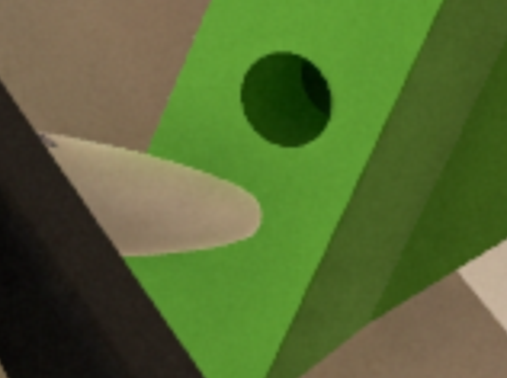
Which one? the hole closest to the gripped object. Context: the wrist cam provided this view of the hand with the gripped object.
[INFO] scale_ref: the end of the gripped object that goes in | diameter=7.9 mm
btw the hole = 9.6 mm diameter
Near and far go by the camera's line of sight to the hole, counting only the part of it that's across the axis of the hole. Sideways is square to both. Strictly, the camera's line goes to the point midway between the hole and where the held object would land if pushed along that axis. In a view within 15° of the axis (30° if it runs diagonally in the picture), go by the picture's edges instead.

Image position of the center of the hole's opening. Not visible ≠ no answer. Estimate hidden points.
(285, 99)
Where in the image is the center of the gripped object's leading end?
(240, 214)
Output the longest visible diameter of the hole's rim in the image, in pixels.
98 px
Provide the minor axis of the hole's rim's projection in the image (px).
88 px
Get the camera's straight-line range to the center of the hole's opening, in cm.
15.7 cm
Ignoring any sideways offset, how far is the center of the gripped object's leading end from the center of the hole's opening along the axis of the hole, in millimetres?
13 mm
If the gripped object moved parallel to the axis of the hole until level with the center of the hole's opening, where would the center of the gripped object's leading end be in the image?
(295, 186)
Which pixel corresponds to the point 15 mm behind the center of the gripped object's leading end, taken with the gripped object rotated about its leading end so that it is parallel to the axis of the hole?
(166, 252)
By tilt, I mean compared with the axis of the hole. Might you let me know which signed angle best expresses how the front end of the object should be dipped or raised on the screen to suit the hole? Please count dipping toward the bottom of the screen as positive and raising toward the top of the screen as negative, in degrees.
-14°
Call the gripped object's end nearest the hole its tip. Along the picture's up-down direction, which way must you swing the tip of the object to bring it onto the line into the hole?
Upward
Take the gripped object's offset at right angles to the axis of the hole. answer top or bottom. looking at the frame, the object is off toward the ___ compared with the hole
bottom
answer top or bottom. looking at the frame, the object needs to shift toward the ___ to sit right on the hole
top
